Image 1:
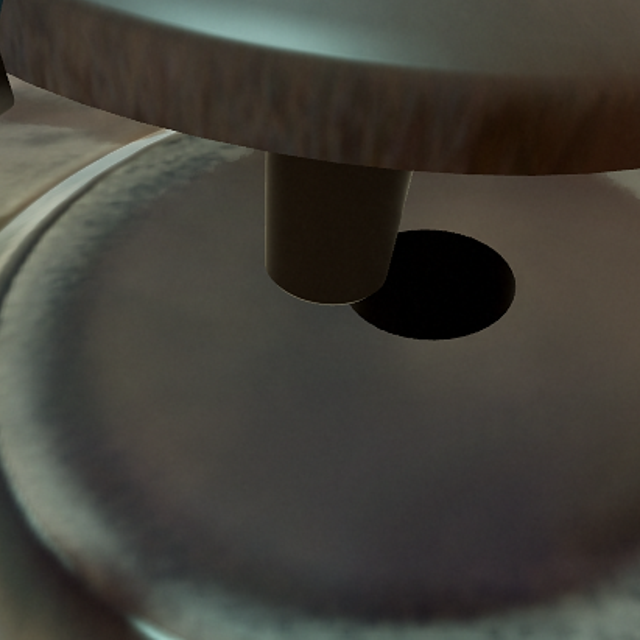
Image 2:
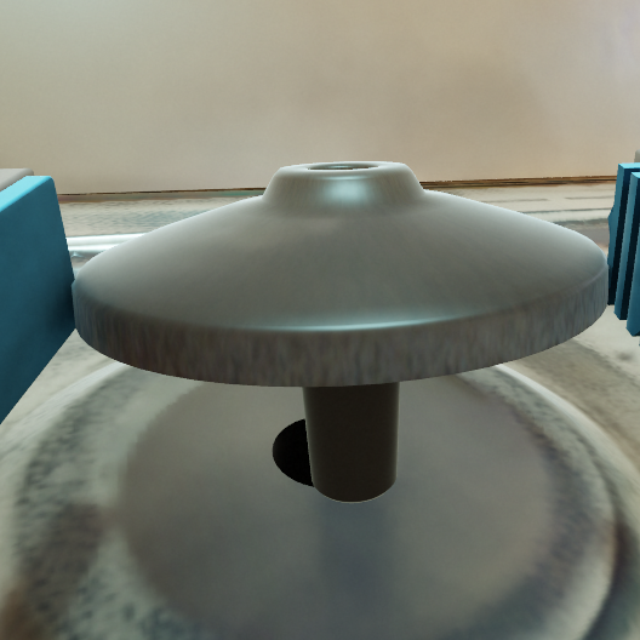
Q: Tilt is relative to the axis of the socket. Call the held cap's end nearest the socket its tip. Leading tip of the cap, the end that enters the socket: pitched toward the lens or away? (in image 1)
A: Toward the lens

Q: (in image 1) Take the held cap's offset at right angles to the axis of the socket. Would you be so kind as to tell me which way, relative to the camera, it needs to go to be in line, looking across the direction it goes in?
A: Away from the camera

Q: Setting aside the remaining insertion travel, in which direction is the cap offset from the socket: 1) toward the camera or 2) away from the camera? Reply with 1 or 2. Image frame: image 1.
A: 1

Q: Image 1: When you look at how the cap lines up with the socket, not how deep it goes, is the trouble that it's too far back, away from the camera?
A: No

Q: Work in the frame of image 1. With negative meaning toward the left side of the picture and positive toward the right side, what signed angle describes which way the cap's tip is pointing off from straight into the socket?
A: -8°

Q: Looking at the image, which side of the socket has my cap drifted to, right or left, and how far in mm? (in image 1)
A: Left, 13 mm

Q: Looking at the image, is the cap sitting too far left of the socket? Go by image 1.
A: Yes

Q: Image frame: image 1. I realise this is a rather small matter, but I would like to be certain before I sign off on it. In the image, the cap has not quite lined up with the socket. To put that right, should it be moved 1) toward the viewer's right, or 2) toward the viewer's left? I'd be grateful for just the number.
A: 1
